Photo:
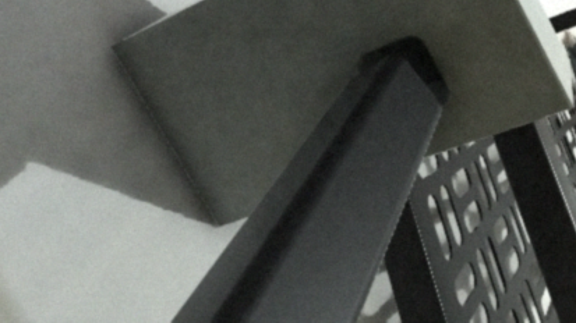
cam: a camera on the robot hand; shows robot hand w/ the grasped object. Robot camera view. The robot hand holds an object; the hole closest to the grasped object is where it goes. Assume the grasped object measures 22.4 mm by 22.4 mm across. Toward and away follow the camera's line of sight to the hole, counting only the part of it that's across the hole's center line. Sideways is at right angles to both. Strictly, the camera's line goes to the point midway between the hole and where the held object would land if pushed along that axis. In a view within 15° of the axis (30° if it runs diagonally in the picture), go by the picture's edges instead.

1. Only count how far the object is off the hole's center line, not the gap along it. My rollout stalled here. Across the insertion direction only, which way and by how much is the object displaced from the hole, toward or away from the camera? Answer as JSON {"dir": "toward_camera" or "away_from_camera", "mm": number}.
{"dir": "toward_camera", "mm": 2}

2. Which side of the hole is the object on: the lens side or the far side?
the lens side

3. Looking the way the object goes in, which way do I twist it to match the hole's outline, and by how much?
Clockwise, 11°

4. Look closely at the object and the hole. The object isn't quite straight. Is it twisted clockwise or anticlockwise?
anticlockwise

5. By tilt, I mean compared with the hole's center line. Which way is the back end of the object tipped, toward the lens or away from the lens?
Away from the lens

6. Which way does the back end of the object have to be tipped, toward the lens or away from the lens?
Toward the lens

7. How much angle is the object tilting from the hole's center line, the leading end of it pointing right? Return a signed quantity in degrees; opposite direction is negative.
1

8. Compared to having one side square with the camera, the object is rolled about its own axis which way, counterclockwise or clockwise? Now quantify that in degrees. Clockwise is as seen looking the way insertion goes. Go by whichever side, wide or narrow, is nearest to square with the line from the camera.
24° clockwise

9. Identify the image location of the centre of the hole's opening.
[402, 79]

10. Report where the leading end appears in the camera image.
[393, 97]

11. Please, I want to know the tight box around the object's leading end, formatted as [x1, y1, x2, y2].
[342, 48, 448, 143]

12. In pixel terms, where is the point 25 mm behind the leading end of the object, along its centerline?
[360, 156]

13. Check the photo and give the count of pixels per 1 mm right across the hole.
3.3

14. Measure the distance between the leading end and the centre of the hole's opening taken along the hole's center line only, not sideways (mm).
13
